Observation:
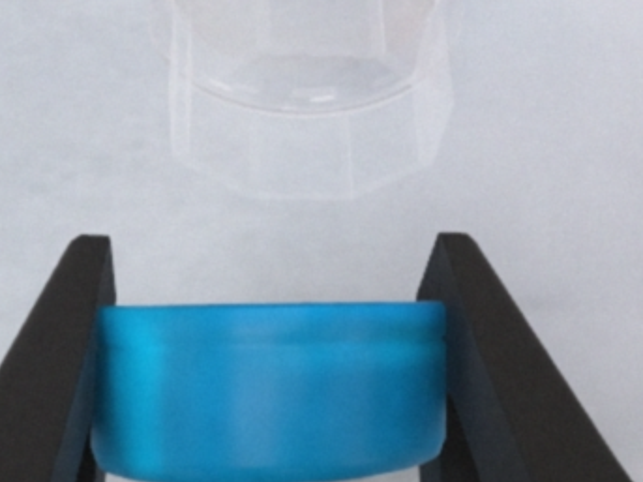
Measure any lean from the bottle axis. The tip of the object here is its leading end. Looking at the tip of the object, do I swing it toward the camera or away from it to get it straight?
Away

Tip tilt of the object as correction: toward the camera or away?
As correction, the tip should be tilted 23.8° away from the camera.

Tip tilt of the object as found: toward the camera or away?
As found, the tip is tilted 23.8° toward the camera.

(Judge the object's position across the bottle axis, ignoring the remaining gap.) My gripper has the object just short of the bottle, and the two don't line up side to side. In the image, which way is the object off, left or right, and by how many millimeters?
Left, 3.7 mm

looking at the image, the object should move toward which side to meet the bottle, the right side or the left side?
the right side

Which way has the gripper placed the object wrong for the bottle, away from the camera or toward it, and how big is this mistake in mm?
Away from the camera, 10.7 mm.

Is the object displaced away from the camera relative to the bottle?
Yes

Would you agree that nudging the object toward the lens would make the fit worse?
No
